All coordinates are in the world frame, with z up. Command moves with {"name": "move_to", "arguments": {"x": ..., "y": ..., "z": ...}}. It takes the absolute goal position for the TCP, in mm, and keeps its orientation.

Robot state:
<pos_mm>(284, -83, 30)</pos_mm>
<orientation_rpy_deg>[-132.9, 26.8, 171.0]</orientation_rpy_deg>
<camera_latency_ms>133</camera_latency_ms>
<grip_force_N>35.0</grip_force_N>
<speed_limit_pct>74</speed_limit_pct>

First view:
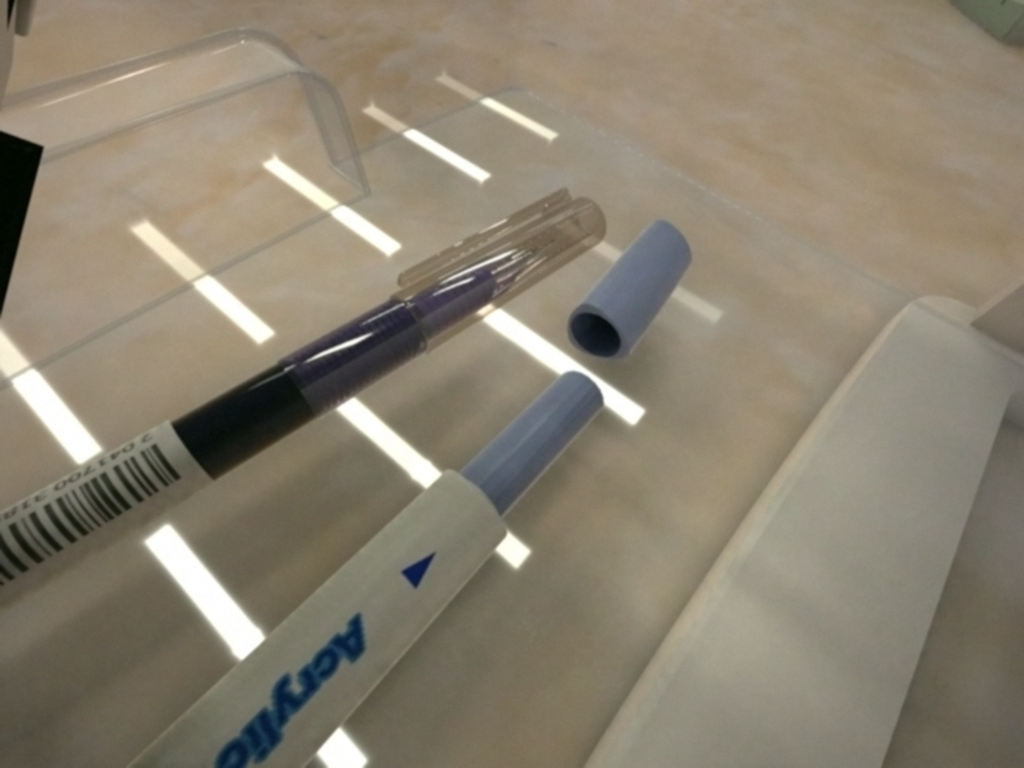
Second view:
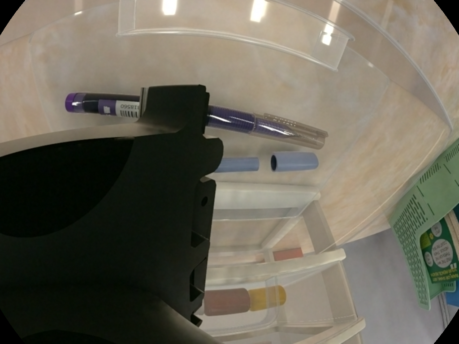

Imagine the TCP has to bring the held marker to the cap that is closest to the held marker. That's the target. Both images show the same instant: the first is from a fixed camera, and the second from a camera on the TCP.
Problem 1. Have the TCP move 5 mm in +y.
{"name": "move_to", "arguments": {"x": 284, "y": -78, "z": 30}}
